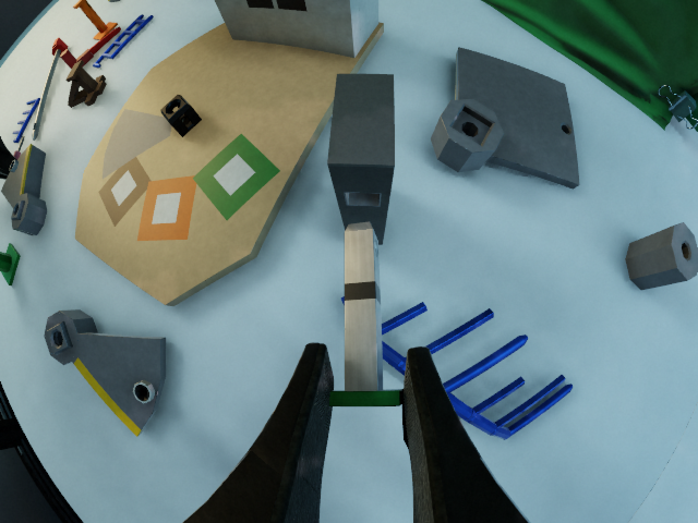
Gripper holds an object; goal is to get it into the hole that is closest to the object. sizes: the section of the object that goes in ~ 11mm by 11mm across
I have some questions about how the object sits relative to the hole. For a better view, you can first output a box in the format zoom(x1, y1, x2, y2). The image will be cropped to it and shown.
zoom(250, 170, 430, 350)
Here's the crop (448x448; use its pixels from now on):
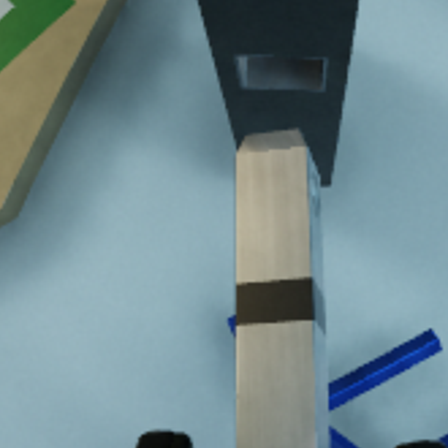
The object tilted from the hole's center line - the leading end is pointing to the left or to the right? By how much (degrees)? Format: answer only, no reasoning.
left, 4°
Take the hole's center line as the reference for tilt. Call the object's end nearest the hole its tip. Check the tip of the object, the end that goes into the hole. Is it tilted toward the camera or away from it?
Away from it
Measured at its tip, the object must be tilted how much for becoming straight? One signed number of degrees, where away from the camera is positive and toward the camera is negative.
-11°
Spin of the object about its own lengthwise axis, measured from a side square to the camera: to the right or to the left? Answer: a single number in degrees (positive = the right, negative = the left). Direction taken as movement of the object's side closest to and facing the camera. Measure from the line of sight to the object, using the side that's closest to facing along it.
-11
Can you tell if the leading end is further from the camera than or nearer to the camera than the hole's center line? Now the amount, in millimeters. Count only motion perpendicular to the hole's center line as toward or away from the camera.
further, 2.5 mm
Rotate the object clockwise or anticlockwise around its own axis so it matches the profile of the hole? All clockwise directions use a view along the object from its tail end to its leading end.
clockwise
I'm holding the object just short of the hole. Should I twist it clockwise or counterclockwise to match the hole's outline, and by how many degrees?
Clockwise, 11 degrees.
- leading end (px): (277, 143)
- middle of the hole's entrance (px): (281, 73)
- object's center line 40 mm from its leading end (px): (283, 402)
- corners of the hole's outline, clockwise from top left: (237, 56), (323, 59), (321, 90), (243, 87)
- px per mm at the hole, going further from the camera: 2.4
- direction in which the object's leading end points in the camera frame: [-0.01, -0.93, 0.37]
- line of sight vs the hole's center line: 68°
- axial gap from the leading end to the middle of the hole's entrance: 10.6 mm
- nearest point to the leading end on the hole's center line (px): (278, 138)
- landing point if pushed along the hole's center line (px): (280, 79)
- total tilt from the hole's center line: 11°
